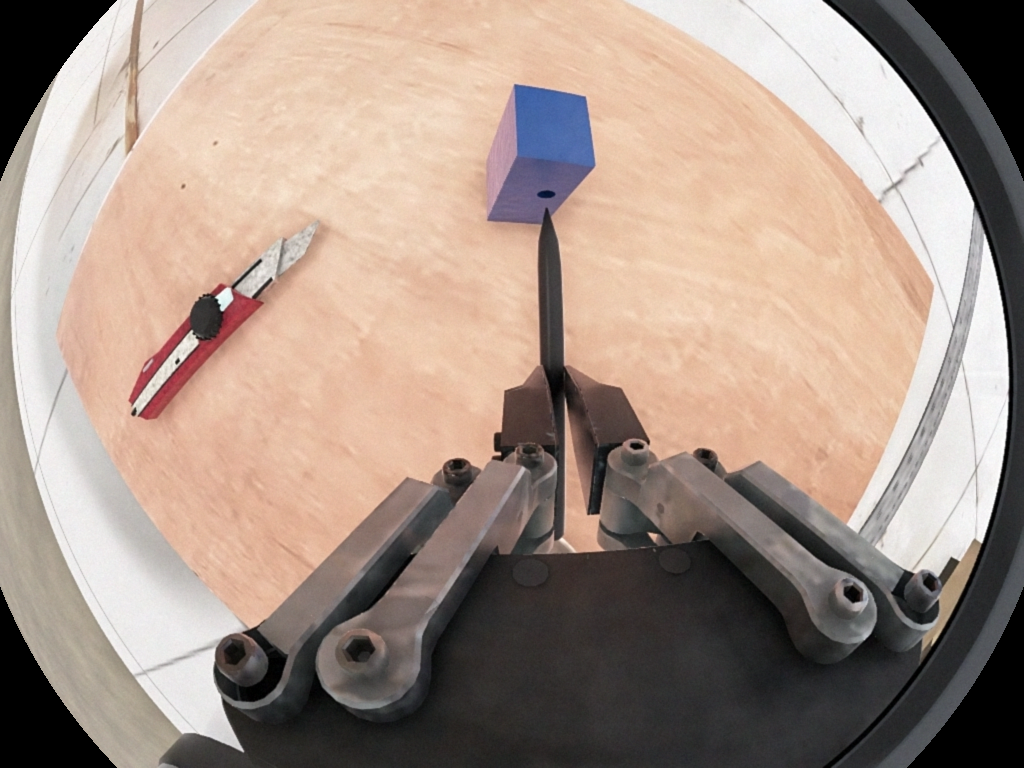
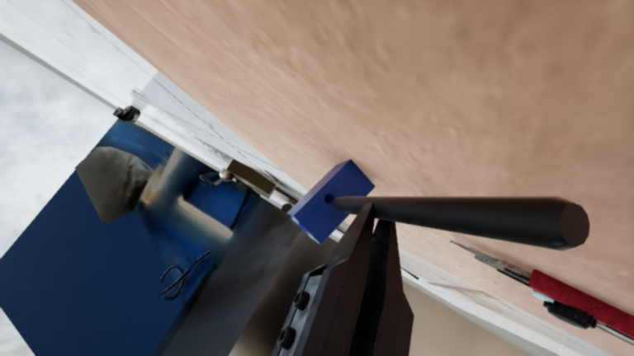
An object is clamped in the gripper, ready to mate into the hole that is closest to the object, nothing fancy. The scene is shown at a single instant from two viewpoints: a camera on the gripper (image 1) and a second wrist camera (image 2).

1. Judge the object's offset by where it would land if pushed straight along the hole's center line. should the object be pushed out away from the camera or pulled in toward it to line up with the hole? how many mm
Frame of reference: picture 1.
pushed out away from the camera, 3.1 mm
